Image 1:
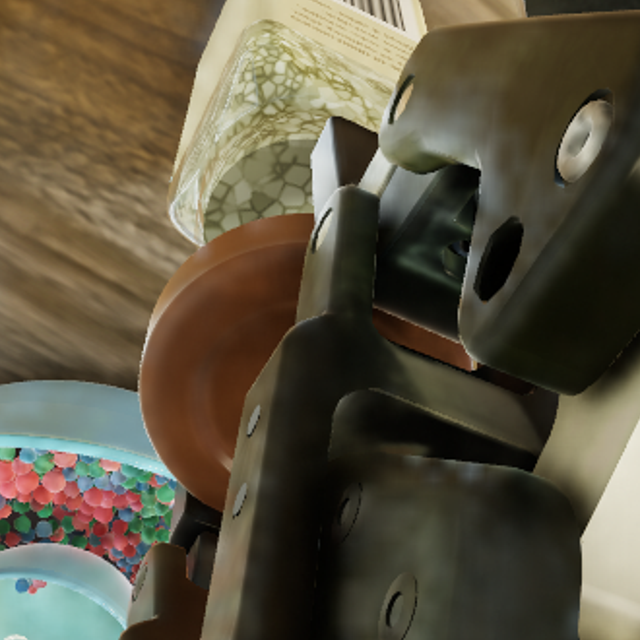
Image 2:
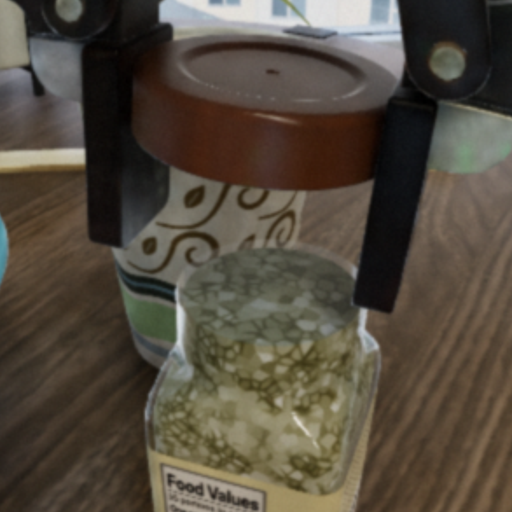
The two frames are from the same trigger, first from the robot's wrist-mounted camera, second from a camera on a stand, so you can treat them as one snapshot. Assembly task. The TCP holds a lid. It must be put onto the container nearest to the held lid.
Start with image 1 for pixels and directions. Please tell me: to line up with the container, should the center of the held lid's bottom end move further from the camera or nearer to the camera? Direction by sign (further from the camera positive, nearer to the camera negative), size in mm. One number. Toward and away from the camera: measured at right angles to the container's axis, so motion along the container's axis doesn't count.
-2.1
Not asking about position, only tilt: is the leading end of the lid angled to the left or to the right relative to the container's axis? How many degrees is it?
Left, 1 deg
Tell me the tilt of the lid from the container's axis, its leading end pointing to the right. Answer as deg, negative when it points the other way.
-1
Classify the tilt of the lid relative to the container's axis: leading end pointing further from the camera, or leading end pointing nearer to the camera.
Further
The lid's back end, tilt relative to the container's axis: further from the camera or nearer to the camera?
Nearer
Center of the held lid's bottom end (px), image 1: (305, 359)
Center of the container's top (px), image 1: (306, 239)
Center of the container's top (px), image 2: (273, 286)
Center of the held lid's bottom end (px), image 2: (265, 132)
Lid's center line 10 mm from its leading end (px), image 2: (271, 77)
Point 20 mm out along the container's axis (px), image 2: (276, 191)
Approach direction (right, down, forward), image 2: [-0.01, 0.82, 0.57]
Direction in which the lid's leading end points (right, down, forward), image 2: [-0.09, 0.81, 0.58]
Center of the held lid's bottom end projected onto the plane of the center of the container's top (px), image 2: (262, 286)
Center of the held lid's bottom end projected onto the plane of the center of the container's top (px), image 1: (305, 250)
